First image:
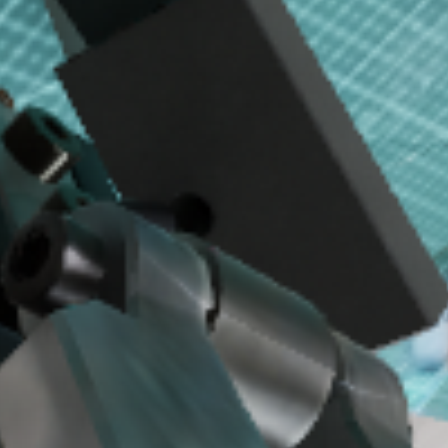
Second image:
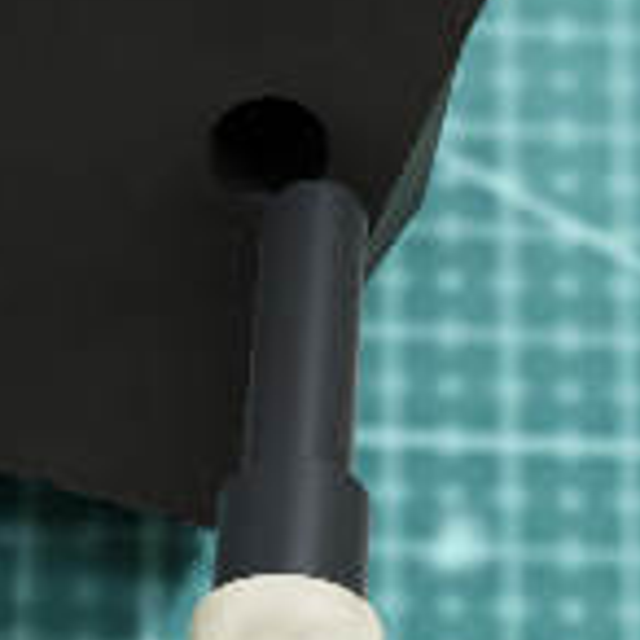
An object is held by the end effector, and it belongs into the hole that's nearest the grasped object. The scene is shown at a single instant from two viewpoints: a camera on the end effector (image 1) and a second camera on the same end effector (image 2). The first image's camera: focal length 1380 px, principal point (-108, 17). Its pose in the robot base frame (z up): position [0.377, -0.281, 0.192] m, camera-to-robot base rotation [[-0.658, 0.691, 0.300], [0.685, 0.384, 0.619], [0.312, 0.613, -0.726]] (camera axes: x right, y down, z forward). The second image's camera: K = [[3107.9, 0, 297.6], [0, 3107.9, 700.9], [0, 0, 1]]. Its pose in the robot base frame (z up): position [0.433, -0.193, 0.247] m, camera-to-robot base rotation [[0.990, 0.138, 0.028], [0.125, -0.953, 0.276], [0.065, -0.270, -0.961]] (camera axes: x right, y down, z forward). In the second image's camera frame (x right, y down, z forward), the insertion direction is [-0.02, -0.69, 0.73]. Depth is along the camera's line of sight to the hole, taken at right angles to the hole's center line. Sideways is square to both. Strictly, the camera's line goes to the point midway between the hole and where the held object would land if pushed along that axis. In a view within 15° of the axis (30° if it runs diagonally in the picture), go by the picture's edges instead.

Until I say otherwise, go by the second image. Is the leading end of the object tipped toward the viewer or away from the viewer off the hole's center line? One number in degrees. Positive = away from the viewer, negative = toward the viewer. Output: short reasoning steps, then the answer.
If it were straight, the object would be seen about 34° from end-on
It's seen about 47° from end-on
Its rear end leans 47 - 34 = 13° away from the viewer, so its leading end points toward the viewer
Answer: -13
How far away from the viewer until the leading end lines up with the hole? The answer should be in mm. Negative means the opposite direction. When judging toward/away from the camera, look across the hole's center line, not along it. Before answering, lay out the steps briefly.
The second image: leading end at (315, 208), hole at (268, 150)
The first image: leading end at (159, 222), hole at (188, 218)
Let g be the gap along the axis, d the offset away from the second image's camera, and s the offset to the right in the second image
s ≈ 2.7 mm
In the second image it looks 3.6 mm out along the axis: 0.55 g + 0.84 d - 0.01 s = 3.6
In the first image it looks -1.7 mm across the axis (down is positive): -0.95 d + 0.32 s = -1.7
Solving: g = 2.5 mm, d = 2.7 mm
Answer: -2.7
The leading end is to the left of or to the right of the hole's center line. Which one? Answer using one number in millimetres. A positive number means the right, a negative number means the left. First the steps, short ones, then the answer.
Leading end at (315, 208), hole at (268, 150)
Gap along the axis ≈ 2.4 mm
Pushed straight in, it lands at (314, 186)
Its miss has a component of 44.4 px to the right
Scale that way ≈ 16.15 px/mm
Offset = 44.4 / 16.15 = 2.7 mm
Answer: 2.7
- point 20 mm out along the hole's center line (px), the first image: (145, 244)
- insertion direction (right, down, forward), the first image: [0.49, -0.05, 0.87]
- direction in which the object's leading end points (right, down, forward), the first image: [0.59, 0.14, 0.80]
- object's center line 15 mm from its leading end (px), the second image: (302, 396)
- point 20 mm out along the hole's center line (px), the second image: (273, 346)
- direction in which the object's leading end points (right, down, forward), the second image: [0.05, -0.83, 0.56]
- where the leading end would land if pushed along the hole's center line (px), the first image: (164, 219)
